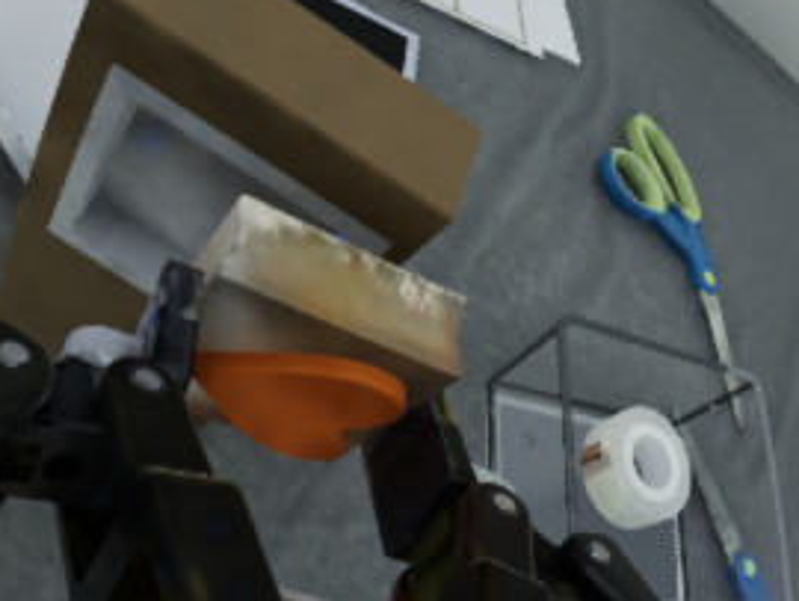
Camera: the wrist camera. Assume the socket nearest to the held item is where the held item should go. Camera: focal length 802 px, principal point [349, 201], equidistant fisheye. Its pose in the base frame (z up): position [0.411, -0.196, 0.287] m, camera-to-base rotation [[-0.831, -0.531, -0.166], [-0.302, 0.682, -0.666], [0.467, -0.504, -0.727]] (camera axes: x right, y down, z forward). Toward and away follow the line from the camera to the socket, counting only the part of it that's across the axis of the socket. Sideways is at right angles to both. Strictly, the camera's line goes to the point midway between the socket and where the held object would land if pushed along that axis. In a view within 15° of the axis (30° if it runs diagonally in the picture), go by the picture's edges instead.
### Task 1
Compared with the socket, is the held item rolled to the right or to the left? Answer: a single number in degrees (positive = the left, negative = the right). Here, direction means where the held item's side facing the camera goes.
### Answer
+0.3
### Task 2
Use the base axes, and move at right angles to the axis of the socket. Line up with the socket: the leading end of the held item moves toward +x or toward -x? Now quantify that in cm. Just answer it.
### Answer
2.5 cm +x
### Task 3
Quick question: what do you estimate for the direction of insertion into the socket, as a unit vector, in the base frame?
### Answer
[0.00, -1.00, 0.00]
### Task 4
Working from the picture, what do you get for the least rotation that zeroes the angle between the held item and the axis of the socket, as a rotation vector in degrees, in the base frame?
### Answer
[-4, 0, -9]
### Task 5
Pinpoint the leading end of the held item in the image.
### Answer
[299, 309]
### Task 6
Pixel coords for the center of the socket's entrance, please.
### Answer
[196, 236]
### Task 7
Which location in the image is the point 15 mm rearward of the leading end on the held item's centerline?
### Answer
[286, 371]
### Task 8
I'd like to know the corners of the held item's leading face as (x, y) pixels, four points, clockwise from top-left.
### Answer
[242, 190], [467, 297], [342, 395], [154, 318]
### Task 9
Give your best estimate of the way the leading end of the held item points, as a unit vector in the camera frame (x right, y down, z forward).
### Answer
[0.13, -0.72, 0.68]
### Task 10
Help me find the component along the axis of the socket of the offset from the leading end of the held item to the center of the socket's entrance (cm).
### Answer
0.8
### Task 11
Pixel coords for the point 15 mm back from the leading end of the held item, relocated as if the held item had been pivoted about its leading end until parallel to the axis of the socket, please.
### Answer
[273, 368]
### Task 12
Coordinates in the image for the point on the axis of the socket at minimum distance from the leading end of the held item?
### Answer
[179, 265]
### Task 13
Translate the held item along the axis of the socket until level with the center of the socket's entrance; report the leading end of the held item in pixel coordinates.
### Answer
[313, 279]
